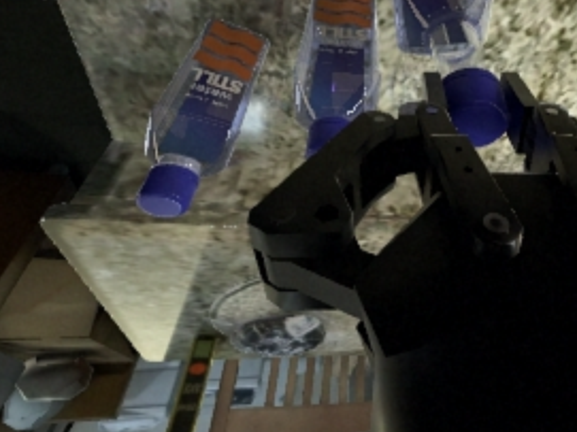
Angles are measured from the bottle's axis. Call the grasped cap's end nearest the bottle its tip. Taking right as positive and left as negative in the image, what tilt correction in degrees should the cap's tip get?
-5°
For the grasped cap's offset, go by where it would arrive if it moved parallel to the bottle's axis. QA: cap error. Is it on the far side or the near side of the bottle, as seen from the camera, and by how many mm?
Far side, 6.7 mm
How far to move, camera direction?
6.7 mm toward the camera.
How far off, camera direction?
6.7 mm too far from the camera.
